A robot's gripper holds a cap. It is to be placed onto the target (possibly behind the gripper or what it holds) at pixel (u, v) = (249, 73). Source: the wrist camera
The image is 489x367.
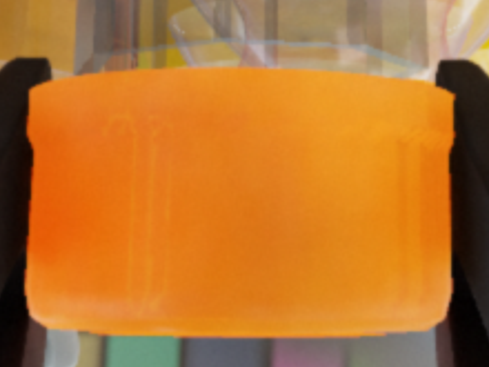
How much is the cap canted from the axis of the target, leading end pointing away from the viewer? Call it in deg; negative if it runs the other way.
-1
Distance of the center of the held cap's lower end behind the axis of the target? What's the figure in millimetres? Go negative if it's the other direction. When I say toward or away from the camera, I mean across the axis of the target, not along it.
2
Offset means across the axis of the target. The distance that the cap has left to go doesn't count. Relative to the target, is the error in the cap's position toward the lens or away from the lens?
Away from the lens
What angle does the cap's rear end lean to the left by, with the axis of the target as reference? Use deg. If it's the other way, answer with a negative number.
1
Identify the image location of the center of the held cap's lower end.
(243, 100)
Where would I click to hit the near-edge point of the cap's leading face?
(243, 67)
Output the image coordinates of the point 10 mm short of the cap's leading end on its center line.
(240, 239)
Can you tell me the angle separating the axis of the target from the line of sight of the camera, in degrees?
80 deg
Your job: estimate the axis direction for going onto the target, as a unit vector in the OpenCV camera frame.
[-0.01, -0.94, 0.33]
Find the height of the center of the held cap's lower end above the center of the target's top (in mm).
2 mm
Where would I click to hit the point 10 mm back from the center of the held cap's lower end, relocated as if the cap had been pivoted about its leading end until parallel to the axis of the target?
(242, 239)
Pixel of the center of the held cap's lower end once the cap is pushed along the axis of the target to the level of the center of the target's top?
(243, 78)
